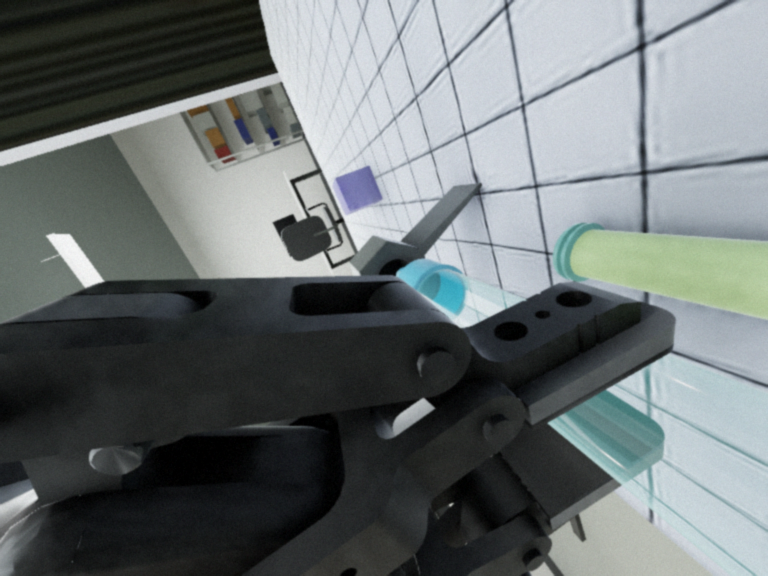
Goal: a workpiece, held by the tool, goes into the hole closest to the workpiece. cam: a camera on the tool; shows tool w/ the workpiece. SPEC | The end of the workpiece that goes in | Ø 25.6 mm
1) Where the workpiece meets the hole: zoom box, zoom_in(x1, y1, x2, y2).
zoom_in(360, 210, 500, 350)
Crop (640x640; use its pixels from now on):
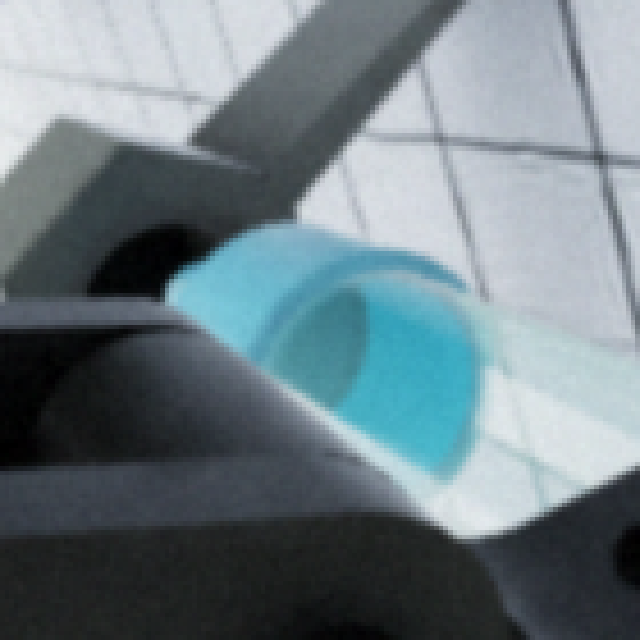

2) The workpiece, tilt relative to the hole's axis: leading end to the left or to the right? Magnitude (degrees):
1° left

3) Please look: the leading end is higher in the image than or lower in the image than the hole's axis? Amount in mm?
3.3 mm higher

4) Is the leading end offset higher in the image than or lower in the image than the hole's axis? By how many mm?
3.3 mm higher

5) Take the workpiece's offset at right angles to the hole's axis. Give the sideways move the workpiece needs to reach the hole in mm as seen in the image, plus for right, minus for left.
-2.9 mm

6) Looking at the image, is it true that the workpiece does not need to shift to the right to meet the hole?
Yes
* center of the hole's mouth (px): [169, 315]
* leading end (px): [199, 298]
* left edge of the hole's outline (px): [81, 323]
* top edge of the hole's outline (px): [171, 224]
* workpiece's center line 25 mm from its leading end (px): [276, 344]
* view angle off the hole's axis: 26°
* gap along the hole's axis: 4.1 mm
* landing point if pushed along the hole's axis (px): [188, 292]
